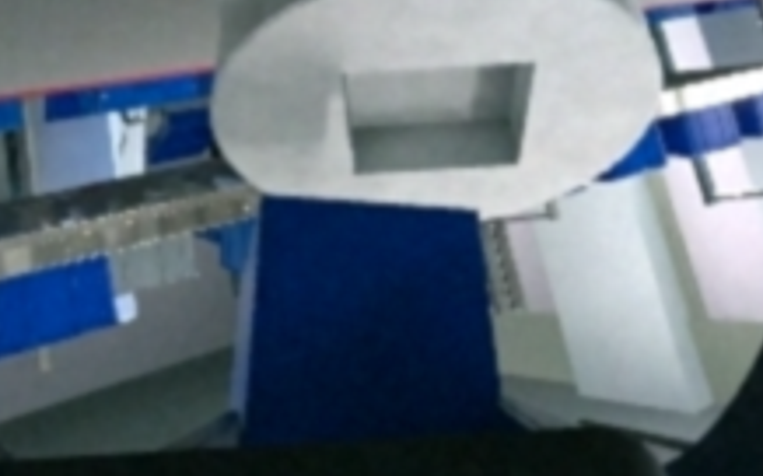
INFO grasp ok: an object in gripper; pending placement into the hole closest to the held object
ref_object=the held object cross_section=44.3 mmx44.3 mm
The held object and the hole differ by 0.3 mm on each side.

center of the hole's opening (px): x=437, y=122
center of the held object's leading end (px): x=352, y=250
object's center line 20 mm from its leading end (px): x=353, y=346
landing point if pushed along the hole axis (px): x=349, y=121
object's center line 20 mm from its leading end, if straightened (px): x=354, y=346
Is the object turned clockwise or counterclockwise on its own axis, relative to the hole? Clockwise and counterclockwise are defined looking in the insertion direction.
clockwise
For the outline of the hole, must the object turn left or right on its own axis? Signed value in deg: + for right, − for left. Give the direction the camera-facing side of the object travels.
-14
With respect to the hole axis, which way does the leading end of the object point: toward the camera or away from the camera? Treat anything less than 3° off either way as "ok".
ok
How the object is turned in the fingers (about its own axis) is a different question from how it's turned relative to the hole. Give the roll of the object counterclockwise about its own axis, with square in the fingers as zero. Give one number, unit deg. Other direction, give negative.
-12
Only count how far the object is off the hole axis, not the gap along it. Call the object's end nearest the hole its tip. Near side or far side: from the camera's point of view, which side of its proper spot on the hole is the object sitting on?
Near side
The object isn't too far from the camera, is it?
No, it isn't.
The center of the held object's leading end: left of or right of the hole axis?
left
